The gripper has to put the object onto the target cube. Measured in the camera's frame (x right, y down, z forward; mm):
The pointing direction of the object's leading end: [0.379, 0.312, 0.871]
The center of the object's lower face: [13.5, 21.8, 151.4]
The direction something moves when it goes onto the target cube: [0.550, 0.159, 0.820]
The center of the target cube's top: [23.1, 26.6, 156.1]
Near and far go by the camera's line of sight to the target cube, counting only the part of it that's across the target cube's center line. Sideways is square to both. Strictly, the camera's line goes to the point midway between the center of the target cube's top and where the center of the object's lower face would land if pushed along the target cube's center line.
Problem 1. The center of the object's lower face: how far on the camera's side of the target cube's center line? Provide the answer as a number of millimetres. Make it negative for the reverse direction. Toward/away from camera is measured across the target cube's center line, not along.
-5
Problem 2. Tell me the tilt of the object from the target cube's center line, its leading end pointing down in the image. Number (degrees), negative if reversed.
+8.9
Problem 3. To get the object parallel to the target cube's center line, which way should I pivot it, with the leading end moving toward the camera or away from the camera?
toward
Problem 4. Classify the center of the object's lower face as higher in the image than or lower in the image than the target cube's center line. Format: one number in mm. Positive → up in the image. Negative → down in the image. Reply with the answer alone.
+3
